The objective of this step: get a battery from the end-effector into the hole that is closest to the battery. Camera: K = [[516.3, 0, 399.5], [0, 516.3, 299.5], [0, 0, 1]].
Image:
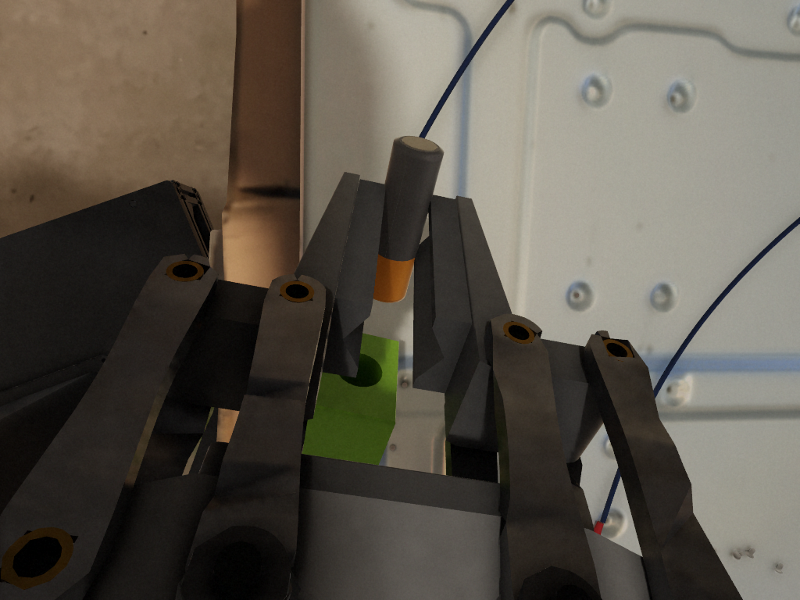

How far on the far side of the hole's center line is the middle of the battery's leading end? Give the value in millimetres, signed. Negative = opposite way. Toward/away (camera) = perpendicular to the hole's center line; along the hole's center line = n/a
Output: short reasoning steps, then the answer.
Leading end at (383, 294), hole at (359, 369)
Gap along the axis ≈ 32.6 mm
Pushed straight in, it lands at (361, 365)
Its miss has a component of 4.2 px further from the camera
Scale that way ≈ 1.93 px/mm
Offset = 4.2 / 1.93 = 2.2 mm
Answer: 2.2

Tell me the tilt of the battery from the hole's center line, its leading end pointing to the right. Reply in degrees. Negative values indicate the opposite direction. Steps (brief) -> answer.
Leading end at (383, 294)
50 mm back along its center line: (419, 144)
If it were straight, that would be at (429, 147)
The difference has a component of 10.9 px to the left
At about 3.73 px/mm, that's 10.9 / 3.73 = 2.9 mm
Its back end leans asin(2.9 / 50) = 3° that way, so its leading end points to the right
Answer: 3
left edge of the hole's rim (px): (336, 362)
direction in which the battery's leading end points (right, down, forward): [-0.21, 0.79, 0.57]
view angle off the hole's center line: 47 degrees
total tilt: 3 degrees
